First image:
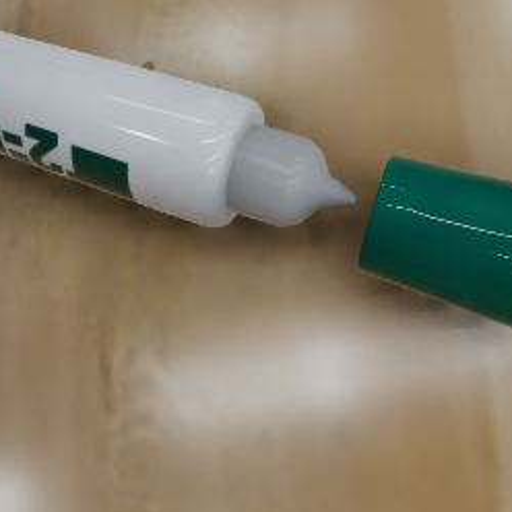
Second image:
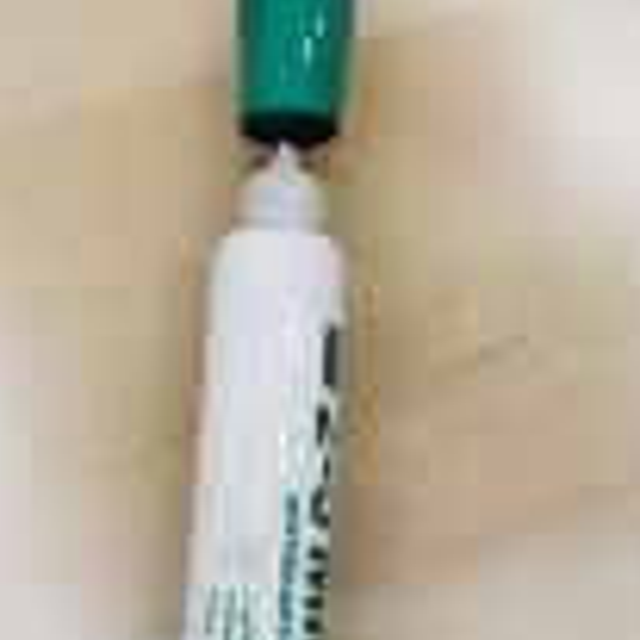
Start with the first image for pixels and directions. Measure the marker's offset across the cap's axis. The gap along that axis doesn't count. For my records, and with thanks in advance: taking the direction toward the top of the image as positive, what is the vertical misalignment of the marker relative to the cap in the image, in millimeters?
+0.6 mm
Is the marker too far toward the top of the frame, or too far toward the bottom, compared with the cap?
Too far toward the top
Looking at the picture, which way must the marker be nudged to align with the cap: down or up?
Down
